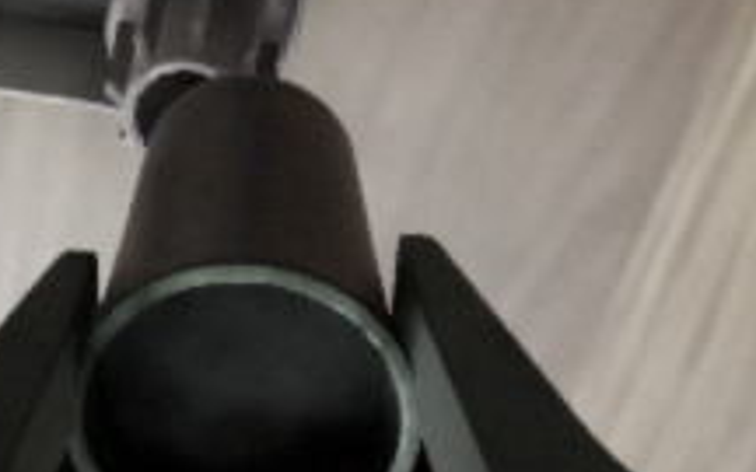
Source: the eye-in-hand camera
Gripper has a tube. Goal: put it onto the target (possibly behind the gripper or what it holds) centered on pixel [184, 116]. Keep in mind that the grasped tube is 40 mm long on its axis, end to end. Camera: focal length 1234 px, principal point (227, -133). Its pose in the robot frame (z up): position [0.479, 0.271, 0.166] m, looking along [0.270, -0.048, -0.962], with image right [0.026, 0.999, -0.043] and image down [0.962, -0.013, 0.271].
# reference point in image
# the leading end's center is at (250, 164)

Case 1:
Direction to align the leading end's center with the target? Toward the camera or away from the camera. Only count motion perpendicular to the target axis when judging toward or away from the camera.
Toward
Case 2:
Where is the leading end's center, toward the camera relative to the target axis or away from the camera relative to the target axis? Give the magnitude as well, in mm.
Away, 2.3 mm
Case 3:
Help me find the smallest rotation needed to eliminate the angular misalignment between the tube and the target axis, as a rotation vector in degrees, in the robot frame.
[1, 0, 0]
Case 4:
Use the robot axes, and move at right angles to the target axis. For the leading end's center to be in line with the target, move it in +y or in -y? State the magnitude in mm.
-y, 7.4 mm
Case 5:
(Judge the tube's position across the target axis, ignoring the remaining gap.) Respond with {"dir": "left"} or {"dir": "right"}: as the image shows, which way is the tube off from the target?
{"dir": "right"}
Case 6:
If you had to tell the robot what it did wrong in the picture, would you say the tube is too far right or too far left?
I'd say it's too far right.
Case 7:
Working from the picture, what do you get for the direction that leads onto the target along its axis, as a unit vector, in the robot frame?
[0.00, 0.00, -1.00]
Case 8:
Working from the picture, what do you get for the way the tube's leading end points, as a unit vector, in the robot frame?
[0.01, -0.01, -1.00]
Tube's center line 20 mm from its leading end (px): (246, 272)
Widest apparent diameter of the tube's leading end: 209 px
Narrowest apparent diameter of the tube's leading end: 187 px
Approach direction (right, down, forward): [0.04, -0.27, 0.96]
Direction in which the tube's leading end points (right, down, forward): [0.03, -0.27, 0.96]
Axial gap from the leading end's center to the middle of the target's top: 4.8 mm
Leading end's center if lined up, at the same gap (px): (180, 137)
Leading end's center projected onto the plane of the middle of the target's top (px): (251, 143)
